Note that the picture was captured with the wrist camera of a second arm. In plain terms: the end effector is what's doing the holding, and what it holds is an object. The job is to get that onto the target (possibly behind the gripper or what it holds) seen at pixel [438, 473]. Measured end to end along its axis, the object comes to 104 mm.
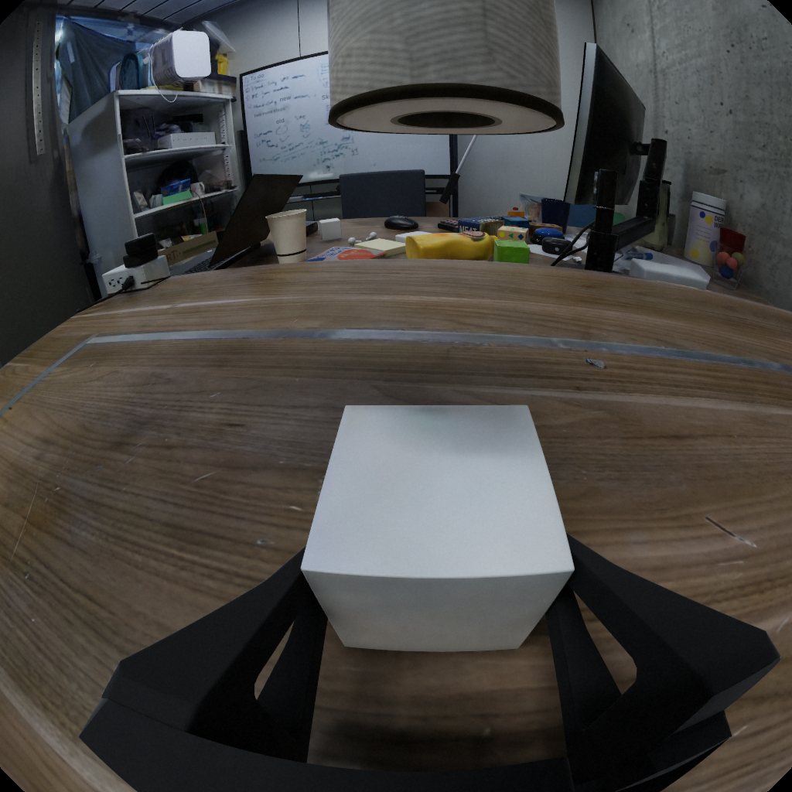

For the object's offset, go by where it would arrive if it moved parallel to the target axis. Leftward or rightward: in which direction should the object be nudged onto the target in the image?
Leftward
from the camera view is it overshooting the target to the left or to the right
to the right
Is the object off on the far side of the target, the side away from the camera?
Yes
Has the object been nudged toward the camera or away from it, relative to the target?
Away from it
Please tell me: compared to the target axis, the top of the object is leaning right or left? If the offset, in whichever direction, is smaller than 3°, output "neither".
neither
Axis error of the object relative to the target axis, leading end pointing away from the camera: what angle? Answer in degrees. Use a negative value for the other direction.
-3.5
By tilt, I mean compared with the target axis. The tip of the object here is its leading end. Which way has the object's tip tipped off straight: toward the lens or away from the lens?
Toward the lens, by 3.5°.
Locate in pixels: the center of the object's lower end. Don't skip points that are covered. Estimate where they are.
[446, 120]
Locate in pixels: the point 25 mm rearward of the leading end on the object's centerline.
[442, 19]
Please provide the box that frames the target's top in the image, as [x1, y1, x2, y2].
[298, 404, 577, 570]
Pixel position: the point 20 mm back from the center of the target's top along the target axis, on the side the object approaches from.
[440, 418]
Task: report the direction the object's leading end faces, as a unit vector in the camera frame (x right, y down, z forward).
[0.03, 0.85, 0.53]
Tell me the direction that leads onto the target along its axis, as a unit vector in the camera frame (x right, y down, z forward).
[0.05, 0.82, 0.58]
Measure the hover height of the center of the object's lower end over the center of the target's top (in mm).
88 mm
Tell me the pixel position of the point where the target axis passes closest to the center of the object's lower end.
[438, 114]
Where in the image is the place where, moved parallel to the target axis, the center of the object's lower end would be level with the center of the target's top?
[444, 447]
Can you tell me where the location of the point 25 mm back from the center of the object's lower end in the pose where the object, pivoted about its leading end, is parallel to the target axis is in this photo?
[440, 16]
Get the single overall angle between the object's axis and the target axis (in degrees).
3.5°
